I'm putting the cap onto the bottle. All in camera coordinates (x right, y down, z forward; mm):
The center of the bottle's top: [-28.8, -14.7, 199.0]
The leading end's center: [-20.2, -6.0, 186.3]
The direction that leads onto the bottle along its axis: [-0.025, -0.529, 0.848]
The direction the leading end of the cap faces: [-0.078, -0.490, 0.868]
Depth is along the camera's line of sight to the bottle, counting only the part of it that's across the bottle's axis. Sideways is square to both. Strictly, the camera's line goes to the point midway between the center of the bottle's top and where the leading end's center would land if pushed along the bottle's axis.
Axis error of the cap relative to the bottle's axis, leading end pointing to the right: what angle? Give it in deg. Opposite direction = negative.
-2
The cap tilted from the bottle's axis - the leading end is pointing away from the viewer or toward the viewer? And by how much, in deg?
away, 3°
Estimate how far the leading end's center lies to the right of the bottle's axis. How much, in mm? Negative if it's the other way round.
8.2
